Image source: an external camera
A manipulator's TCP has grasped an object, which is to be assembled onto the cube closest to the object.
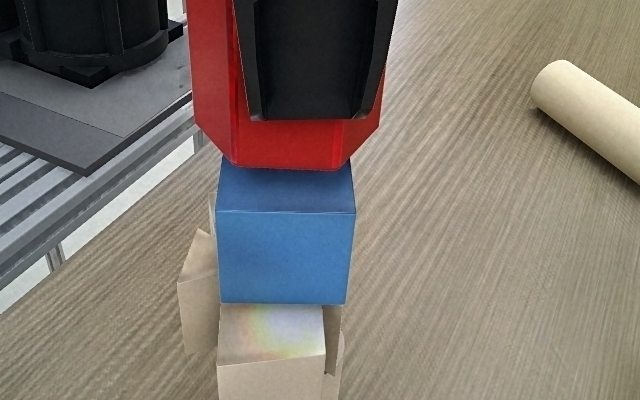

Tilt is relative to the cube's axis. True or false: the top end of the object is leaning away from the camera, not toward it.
True
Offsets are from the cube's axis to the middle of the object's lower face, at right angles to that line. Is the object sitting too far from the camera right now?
Yes
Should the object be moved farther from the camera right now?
No
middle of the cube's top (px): [286, 170]
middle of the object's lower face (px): [287, 125]
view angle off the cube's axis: 53°
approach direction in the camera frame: [-0.06, 0.77, 0.64]
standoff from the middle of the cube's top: 4 mm
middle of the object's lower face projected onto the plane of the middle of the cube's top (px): [286, 138]
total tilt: 3°
